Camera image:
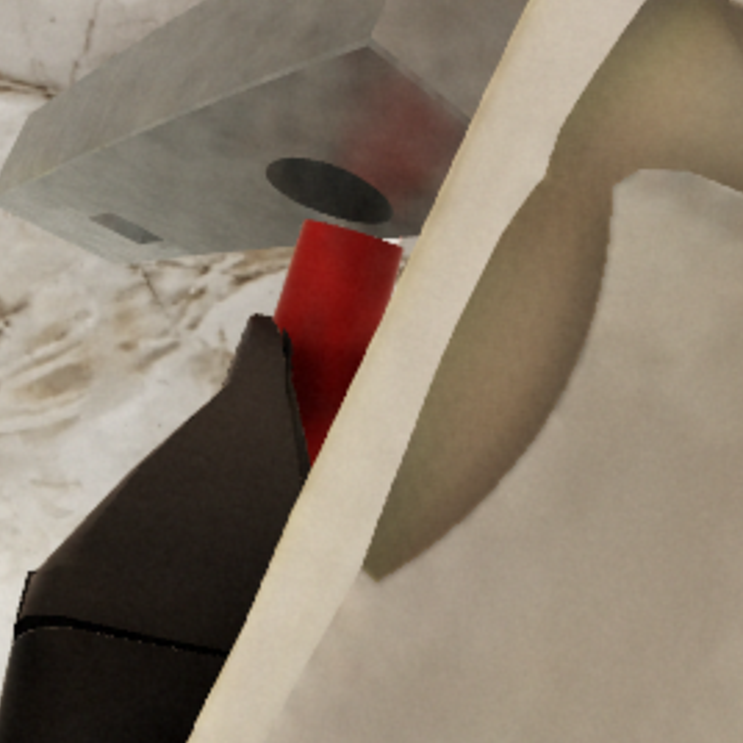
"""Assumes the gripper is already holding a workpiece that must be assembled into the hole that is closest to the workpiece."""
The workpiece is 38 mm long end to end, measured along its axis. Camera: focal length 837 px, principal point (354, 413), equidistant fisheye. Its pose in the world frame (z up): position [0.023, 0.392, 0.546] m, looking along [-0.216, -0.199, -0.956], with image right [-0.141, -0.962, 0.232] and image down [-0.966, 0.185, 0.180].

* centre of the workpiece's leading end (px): (354, 233)
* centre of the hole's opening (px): (328, 192)
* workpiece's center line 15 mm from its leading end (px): (325, 330)
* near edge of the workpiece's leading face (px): (357, 231)
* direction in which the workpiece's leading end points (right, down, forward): [0.28, -0.95, -0.14]

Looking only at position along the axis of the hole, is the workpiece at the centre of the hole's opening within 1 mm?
no
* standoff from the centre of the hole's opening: 6.6 mm
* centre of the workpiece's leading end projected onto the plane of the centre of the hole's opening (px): (368, 195)
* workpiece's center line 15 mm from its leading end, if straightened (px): (320, 326)

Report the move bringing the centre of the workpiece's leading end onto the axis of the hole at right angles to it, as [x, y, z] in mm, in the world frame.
[1.6, 4.8, -5.4]

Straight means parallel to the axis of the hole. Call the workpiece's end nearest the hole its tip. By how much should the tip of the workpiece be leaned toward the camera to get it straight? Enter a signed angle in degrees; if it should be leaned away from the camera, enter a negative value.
-15°

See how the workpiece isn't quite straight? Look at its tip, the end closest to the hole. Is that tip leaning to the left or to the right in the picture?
Left

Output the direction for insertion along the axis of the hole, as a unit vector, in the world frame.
[0.83, -0.51, -0.22]

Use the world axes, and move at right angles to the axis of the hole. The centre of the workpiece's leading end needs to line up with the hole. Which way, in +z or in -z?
-z

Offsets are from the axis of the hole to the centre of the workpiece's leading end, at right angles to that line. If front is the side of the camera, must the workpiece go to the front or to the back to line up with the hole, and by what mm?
To the back, 4.5 mm.

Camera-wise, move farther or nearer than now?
Farther

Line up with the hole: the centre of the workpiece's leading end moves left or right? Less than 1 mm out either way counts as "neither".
left
